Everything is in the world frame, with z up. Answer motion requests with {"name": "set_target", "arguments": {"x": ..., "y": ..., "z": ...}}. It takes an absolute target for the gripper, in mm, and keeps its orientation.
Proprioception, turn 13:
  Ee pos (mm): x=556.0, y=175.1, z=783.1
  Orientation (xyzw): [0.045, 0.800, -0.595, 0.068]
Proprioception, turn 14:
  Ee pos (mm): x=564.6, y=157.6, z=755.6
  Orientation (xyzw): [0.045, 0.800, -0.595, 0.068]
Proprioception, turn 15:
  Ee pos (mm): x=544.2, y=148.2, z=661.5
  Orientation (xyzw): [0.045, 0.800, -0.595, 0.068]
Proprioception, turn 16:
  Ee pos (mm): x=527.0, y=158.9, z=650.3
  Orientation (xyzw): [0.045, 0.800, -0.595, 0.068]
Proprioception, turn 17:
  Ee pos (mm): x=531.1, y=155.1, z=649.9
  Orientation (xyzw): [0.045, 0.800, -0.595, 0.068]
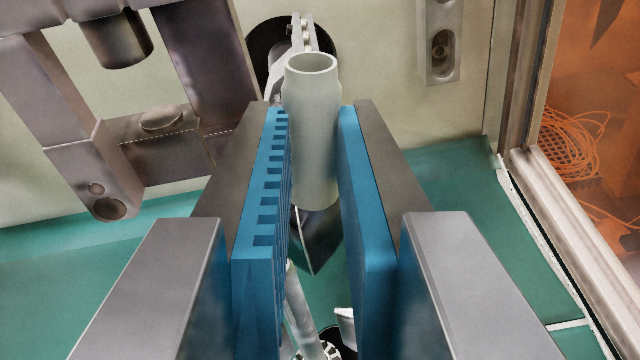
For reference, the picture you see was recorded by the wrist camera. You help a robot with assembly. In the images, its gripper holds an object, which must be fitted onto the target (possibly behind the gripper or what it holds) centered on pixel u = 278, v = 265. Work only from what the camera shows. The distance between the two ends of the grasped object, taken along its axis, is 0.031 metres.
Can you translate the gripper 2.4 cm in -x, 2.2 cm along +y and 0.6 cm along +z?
{"name": "set_target", "arguments": {"x": 507.1, "y": 177.1, "z": 655.9}}
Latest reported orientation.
[0.045, 0.800, -0.595, 0.068]
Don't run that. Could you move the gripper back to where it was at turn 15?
{"name": "set_target", "arguments": {"x": 544.2, "y": 148.2, "z": 661.5}}
